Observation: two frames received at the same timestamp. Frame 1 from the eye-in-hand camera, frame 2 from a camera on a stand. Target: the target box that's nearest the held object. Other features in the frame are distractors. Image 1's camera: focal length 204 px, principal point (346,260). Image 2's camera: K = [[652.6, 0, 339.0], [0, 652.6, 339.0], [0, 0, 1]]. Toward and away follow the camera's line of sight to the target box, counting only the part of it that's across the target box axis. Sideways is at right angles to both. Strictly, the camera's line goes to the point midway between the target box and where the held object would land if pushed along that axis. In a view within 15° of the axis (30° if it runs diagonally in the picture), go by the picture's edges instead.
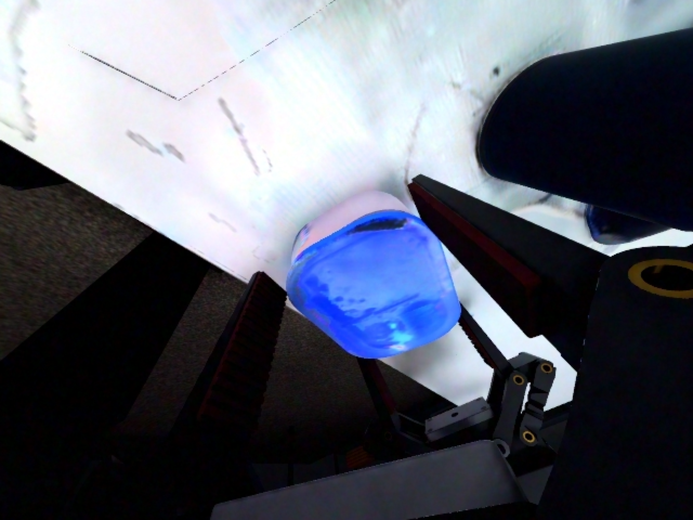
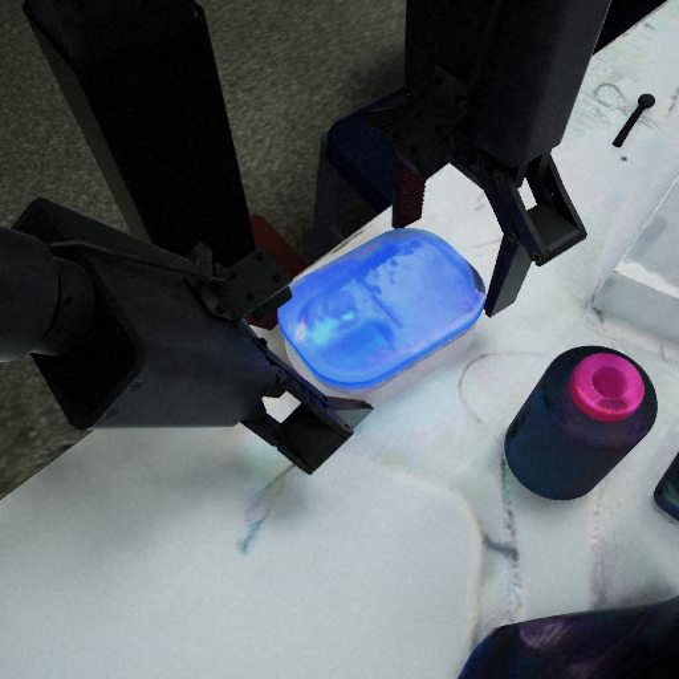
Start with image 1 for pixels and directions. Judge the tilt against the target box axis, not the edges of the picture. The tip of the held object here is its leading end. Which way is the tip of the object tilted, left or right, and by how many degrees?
Right, 5 degrees
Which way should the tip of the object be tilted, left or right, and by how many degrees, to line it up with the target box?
Left, 5 degrees
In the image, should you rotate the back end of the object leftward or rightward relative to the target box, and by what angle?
Rightward, 5°
